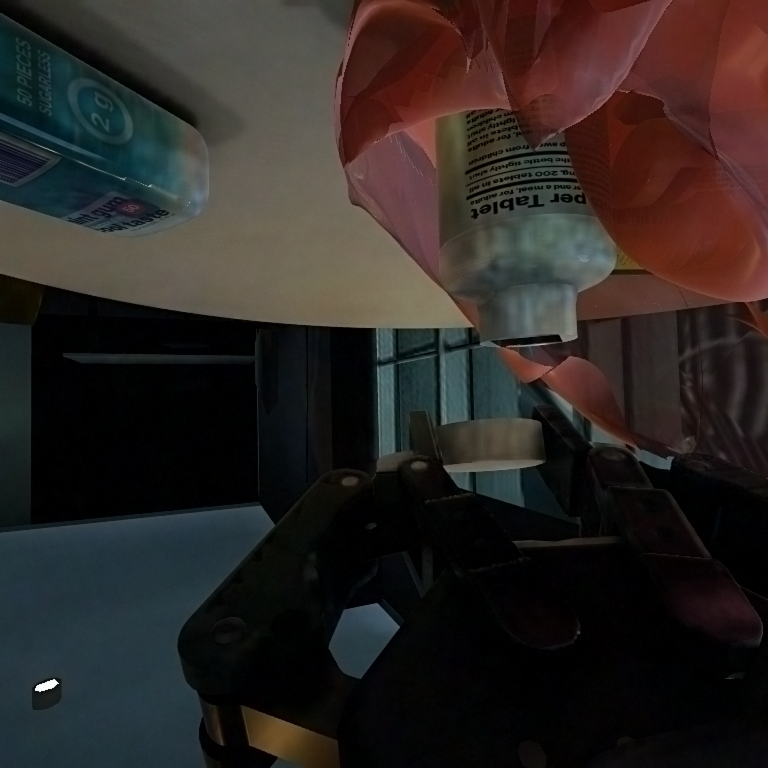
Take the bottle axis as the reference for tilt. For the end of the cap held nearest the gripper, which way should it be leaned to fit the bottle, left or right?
left
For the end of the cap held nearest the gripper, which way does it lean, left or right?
right
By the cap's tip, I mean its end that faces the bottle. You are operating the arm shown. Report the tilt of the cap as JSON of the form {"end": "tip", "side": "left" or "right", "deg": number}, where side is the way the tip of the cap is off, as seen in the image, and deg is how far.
{"end": "tip", "side": "left", "deg": 3.8}
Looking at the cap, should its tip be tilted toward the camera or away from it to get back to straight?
toward
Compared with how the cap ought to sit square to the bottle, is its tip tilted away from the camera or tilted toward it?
Away from the camera
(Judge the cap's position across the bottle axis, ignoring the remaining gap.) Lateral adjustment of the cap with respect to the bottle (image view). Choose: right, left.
Right
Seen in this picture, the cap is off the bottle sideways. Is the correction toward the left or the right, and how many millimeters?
Toward the right, 16 mm
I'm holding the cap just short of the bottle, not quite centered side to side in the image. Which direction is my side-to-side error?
Leftward.
